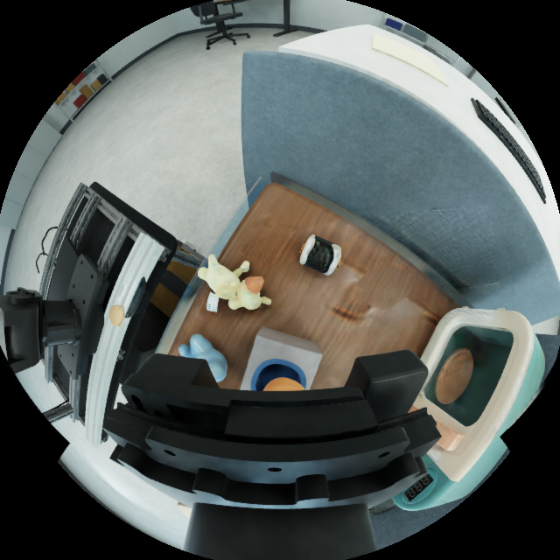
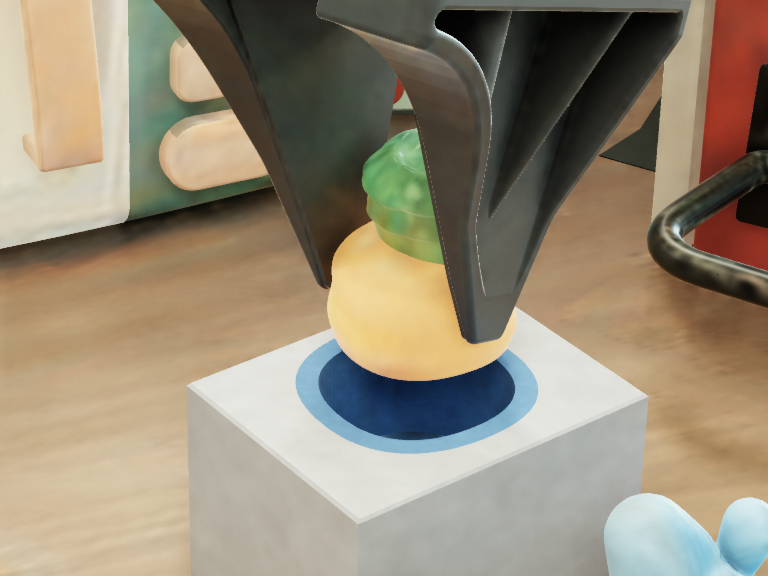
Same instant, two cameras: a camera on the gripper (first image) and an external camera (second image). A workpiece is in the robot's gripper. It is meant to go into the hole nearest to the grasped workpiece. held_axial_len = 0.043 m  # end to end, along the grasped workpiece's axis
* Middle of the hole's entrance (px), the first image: [278, 384]
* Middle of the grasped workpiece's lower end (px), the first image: [283, 395]
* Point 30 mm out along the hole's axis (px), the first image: [277, 401]
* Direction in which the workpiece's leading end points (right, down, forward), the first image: [0.03, 0.07, 1.00]
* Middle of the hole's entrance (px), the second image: [416, 384]
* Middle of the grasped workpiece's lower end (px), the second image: [419, 335]
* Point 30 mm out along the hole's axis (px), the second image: [419, 258]
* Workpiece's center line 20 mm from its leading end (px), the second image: [424, 251]
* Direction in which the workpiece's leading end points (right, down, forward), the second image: [-0.04, 0.86, 0.51]
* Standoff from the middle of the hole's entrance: 6 mm
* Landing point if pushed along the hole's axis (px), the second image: [418, 359]
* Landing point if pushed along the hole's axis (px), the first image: [283, 392]

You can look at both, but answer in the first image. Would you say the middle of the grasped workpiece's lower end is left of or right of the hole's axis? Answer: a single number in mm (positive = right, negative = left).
5

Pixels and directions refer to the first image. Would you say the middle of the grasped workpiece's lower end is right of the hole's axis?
Yes

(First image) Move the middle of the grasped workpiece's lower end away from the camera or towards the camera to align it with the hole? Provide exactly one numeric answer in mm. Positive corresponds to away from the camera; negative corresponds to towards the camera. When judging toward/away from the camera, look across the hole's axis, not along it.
-8

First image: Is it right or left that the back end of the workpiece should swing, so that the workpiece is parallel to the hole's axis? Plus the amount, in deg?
1 degree right

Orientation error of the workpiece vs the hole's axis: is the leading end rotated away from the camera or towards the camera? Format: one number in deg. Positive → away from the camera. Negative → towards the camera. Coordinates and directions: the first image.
-1

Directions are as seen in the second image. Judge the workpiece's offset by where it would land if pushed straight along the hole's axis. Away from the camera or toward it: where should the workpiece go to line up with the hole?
Toward it

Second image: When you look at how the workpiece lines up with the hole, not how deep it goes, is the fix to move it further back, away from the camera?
No

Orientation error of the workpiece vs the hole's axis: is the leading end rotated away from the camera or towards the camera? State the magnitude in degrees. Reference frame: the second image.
1 degree towards
